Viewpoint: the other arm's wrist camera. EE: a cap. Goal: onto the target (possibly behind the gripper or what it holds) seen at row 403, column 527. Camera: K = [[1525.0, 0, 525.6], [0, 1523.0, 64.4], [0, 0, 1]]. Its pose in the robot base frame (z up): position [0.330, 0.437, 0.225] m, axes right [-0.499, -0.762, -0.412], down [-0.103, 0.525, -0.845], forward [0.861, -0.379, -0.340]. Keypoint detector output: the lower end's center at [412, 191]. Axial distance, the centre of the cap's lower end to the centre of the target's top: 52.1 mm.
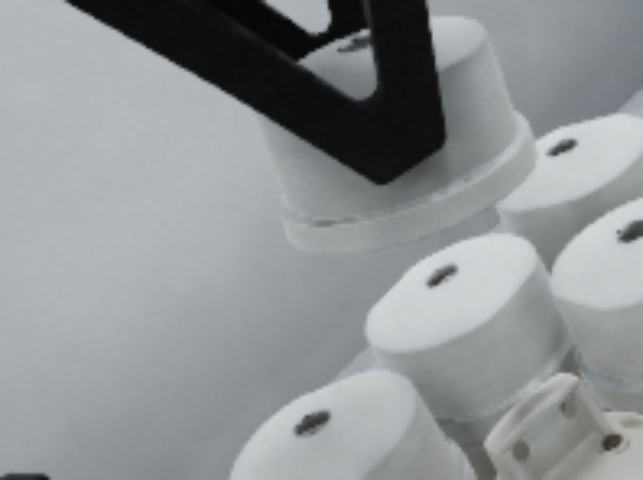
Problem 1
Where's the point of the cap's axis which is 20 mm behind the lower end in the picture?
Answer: [380, 97]
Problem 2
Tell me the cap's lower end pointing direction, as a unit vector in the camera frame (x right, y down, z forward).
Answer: [0.29, 0.91, 0.29]
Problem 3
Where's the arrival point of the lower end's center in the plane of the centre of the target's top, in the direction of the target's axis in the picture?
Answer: [524, 399]
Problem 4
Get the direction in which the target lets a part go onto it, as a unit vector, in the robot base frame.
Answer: [0.00, 0.00, -1.00]
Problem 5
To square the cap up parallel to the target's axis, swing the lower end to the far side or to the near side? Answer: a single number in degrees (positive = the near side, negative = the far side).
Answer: -2
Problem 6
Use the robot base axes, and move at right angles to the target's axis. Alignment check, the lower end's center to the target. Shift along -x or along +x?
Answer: -x
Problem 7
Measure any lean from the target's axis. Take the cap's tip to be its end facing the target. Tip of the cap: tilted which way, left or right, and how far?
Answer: 8° to the left
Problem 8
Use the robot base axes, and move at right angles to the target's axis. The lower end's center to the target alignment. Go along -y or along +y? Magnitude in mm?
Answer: 0.5 mm +y
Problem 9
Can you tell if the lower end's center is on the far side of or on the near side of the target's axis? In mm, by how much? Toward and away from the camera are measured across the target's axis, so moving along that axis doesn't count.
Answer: 2.1 mm to the far side
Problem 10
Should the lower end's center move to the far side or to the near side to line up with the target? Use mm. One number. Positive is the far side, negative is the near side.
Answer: -2.1
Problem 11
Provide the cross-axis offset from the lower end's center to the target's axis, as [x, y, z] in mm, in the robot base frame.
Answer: [-2.0, 0.5, 0.0]
